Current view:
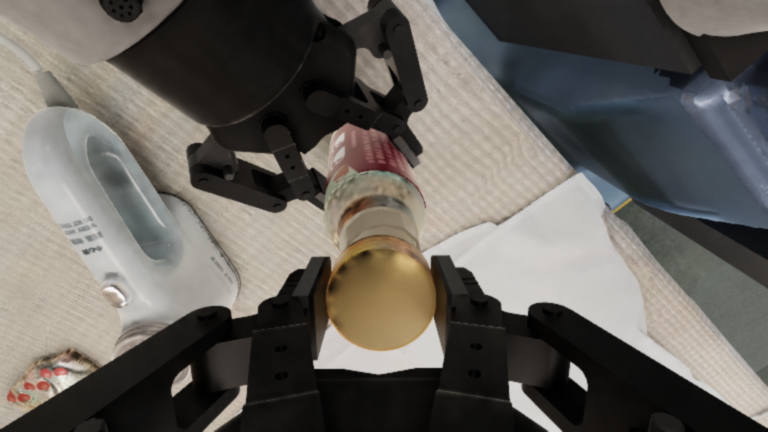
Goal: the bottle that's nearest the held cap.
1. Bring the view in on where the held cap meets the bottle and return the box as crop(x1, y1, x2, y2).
crop(290, 180, 490, 380)
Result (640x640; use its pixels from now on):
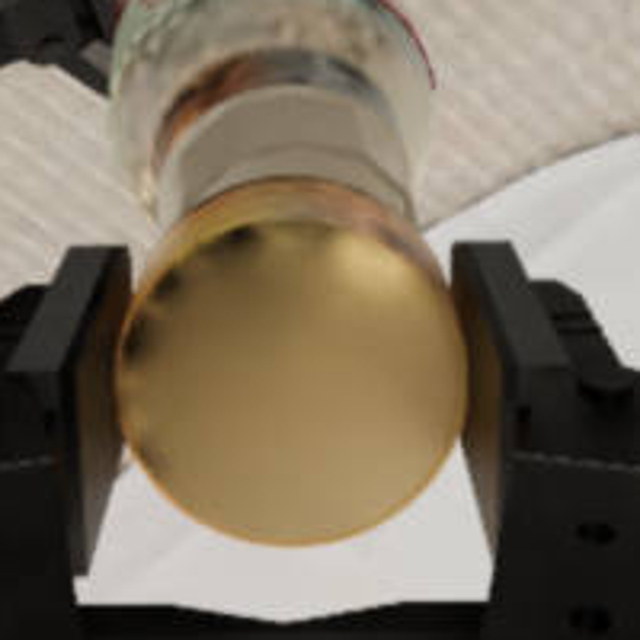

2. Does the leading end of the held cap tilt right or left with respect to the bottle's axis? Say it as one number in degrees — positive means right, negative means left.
4

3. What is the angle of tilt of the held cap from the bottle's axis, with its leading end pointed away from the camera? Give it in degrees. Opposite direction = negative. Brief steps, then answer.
If it were straight, the held cap would be seen about 37° from end-on
It's seen about 22° from end-on
Its back end leans 37 - 22 = 15° toward the camera, so its leading end points away from the camera
=> 15

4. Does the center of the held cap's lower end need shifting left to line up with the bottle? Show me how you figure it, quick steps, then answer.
Leading end at [292, 329], bottle at [295, 252]
Gap along the axis ≈ 14.6 mm
Pushed straight on, it lands at [282, 265]
Its miss has a component of 15.2 px left
Scale that way ≈ 7.36 px/mm
Offset = 15.2 / 7.36 = 2.1 mm
=> no
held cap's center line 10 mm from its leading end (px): [291, 361]
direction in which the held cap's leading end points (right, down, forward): [0.00, -0.22, 0.98]
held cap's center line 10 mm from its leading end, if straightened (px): [300, 379]
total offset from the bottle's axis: 2.7 mm
